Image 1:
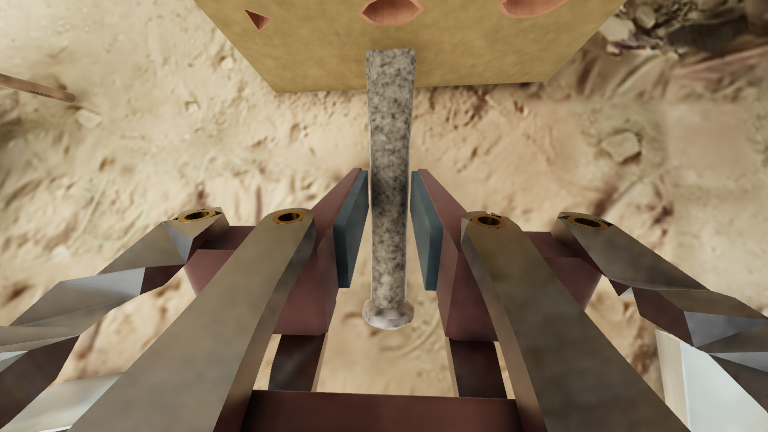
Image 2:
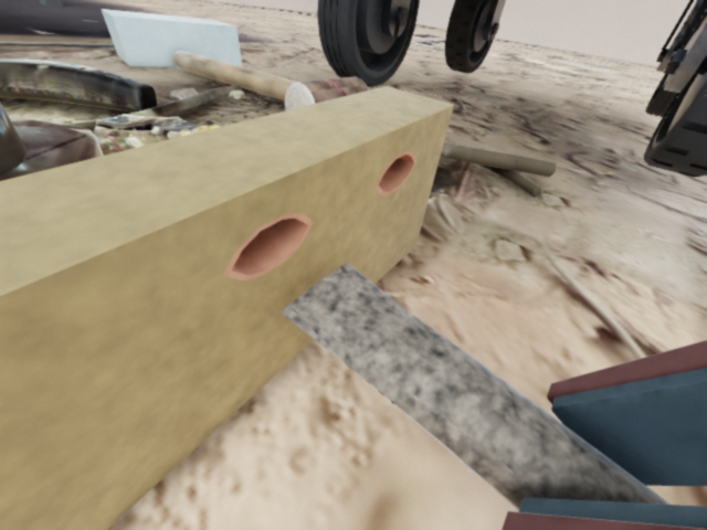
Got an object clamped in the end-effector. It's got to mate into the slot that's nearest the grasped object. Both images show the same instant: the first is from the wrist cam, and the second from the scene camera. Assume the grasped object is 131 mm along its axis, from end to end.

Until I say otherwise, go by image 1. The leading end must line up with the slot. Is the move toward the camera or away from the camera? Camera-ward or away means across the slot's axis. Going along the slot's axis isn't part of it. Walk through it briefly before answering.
Image 1: leading end at (390, 49), slot at (390, 11)
Image 2: leading end at (317, 285), slot at (273, 245)
Let g be the gap along the axis, d the offset away from image 1's camera, and s the offset to the right in image 1
s ≈ -0.1 mm
In image 1 it looks 13.5 mm out along the axis: 0.7 g + 0.71 d = 13.5
In image 2 it looks 2.7 mm across the axis (down is positive): 0.67 d - 0.74 s = 2.7
Solving: g = 15.3 mm, d = 3.9 mm
Answer: toward
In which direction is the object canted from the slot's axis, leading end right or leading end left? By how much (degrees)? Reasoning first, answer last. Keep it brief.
Leading end at (390, 49)
50 mm back along its center line: (389, 159)
If it were straight, that would be at (391, 155)
The difference has a component of 1.7 px left
At about 2.15 px/mm, that's 1.7 / 2.15 = 0.8 mm
Its back end leans asin(0.8 / 50) = 1° that way, so its leading end points right
Answer: right, 1°
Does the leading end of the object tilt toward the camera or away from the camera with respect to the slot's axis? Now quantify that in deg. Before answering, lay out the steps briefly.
If it were straight, the object would be seen about 50° from end-on
It's seen about 59° from end-on
Its back end leans 59 - 50 = 9° away from the camera, so its leading end points toward the camera
Answer: toward, 9°
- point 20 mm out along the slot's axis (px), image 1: (390, 53)
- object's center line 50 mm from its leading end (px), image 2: (500, 433)
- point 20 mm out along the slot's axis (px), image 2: (333, 282)
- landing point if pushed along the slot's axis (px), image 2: (273, 258)
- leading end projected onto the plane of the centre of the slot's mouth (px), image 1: (390, 19)
